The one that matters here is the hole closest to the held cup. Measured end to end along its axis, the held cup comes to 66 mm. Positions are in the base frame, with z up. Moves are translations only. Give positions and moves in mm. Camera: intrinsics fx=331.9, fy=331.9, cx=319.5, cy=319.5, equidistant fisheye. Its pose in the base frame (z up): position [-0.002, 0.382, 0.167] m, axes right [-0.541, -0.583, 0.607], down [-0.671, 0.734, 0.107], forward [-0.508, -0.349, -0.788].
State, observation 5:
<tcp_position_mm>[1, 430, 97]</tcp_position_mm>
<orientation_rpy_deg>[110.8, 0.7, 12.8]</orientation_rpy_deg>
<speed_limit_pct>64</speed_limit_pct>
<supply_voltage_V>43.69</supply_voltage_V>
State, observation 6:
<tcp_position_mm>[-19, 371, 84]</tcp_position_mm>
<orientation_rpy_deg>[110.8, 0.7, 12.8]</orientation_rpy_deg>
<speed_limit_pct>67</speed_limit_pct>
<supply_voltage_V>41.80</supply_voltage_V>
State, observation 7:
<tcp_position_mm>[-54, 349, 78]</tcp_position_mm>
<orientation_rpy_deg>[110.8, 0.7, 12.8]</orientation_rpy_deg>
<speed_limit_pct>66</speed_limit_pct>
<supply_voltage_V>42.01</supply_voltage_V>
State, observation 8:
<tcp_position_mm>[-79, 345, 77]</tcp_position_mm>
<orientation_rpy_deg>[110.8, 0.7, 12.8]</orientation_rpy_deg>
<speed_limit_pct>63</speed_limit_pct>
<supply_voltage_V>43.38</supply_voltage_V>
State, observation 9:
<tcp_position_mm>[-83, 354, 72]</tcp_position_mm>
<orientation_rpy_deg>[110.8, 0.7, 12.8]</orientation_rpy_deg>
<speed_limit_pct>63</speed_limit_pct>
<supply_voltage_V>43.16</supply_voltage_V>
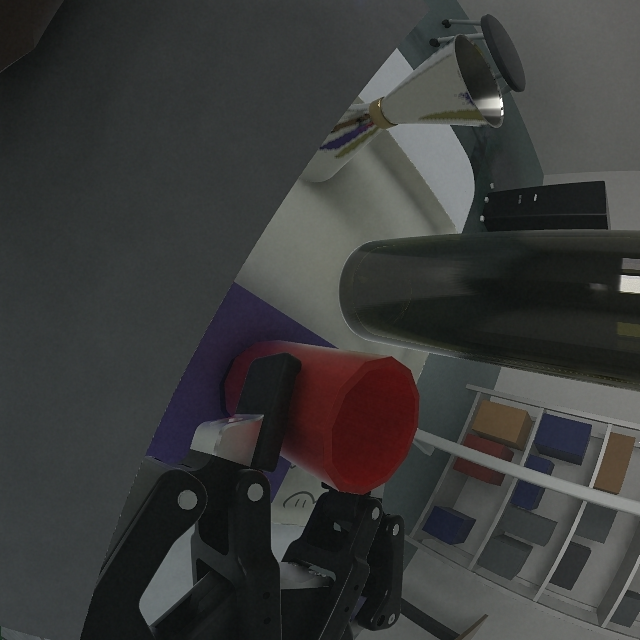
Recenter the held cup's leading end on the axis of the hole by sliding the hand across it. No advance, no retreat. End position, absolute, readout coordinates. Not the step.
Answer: [-84, 356, 72]
